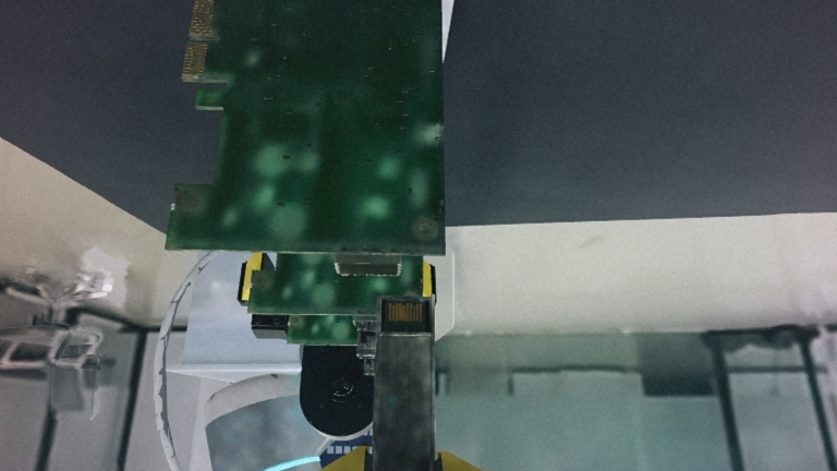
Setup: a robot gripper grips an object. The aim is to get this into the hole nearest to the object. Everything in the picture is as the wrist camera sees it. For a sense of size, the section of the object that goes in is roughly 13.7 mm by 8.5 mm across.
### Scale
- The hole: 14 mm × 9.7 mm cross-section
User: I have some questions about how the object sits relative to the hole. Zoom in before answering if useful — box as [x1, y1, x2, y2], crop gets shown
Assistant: [220, 181, 510, 471]
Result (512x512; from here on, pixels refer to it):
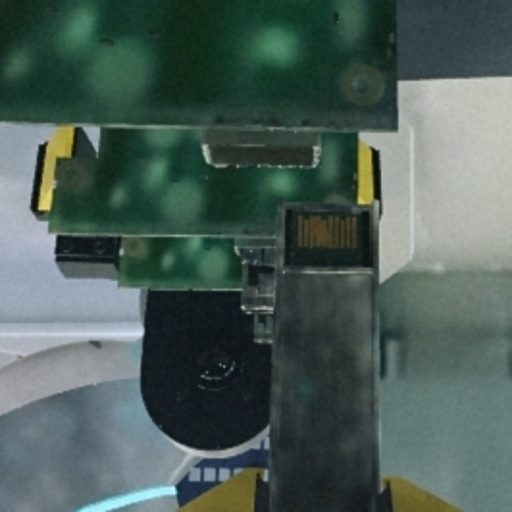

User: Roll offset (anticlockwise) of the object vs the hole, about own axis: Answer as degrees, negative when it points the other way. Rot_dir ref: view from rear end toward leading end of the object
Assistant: -2

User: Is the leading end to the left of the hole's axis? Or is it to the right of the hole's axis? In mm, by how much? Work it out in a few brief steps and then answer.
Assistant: Leading end at (327, 200), hole at (262, 155)
Gap along the axis ≈ 5.1 mm
Pushed straight in, it lands at (327, 164)
Its miss has a component of 65.5 px to the right
Scale that way ≈ 7.32 px/mm
Offset = 65.5 / 7.32 = 8.9 mm
Answer: Right, 8.9 mm

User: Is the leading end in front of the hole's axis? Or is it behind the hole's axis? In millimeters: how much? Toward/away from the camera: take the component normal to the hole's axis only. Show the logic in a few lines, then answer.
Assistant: Leading end at (327, 200), hole at (262, 155)
Gap along the axis ≈ 5.1 mm
Pushed straight in, it lands at (327, 164)
Its miss has a component of 7.3 px away from the viewer
Scale that way ≈ 1.94 px/mm
Offset = 7.3 / 1.94 = 3.8 mm
Answer: Behind, 3.8 mm
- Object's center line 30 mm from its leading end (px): (323, 432)
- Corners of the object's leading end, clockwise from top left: (277, 191), (380, 194), (373, 208), (276, 206)
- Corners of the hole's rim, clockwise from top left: (206, 144), (314, 146), (313, 166), (212, 164)
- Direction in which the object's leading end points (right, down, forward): [0.00, -0.94, 0.34]
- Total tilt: 0°
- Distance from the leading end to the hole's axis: 9.7 mm
